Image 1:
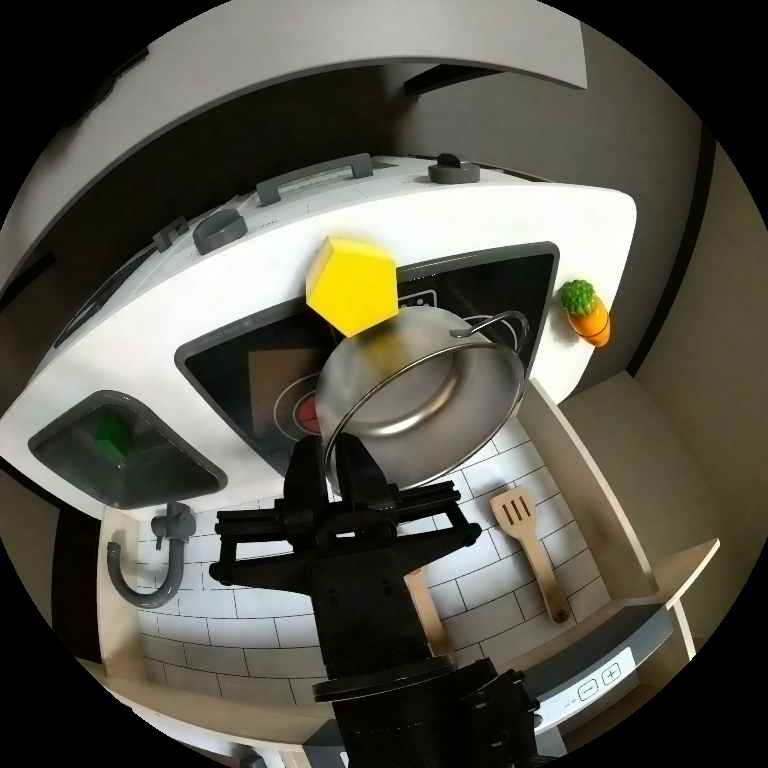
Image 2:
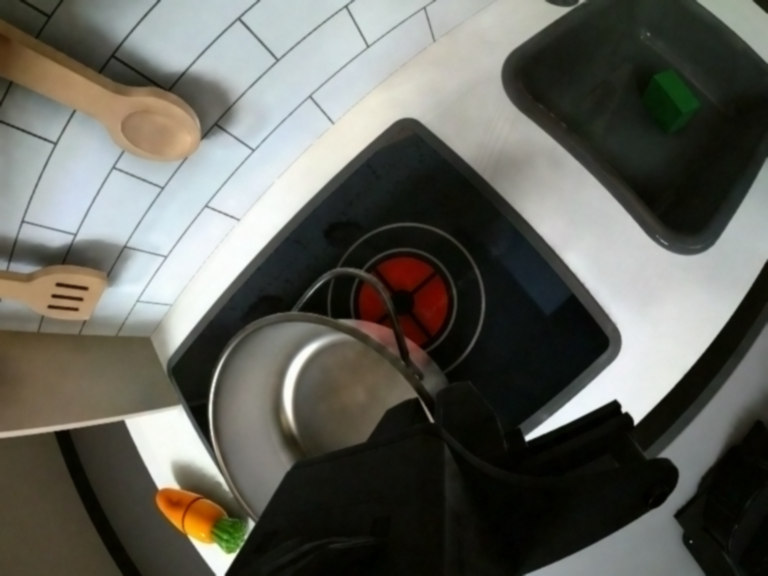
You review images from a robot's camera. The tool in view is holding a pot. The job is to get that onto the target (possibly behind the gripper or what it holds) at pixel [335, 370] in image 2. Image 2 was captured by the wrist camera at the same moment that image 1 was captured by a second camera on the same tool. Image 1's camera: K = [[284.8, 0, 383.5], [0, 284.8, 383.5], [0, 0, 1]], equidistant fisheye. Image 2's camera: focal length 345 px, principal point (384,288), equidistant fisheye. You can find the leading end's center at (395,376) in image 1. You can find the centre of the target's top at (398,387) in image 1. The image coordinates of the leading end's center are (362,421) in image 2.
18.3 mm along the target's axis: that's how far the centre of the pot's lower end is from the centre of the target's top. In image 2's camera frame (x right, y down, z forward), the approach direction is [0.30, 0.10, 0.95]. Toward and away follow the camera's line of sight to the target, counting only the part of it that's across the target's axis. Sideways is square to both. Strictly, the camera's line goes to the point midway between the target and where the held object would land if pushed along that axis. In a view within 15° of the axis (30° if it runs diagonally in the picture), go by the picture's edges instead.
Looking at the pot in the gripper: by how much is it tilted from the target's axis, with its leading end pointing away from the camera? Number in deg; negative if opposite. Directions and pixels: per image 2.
-7
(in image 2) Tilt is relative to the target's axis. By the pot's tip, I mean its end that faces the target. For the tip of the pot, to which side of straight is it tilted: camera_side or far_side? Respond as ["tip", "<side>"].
["tip", "camera_side"]
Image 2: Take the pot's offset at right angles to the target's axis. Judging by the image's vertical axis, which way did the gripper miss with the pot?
Down
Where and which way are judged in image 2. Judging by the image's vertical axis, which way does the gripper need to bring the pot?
Up
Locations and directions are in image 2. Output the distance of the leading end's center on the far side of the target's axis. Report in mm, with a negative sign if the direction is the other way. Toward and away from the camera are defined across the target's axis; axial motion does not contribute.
-10.6
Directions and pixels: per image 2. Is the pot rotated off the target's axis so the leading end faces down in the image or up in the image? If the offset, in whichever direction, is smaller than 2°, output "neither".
Up
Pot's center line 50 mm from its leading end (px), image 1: (433,434)
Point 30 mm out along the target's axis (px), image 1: (411,417)
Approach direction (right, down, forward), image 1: [-0.27, -0.70, 0.66]
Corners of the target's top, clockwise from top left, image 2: (406,124), (613,343), (287,556), (169,369)
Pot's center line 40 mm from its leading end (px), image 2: (321,451)
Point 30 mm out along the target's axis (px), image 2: (310,377)
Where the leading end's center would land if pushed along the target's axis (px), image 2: (374,413)
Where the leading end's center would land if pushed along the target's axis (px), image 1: (387,357)
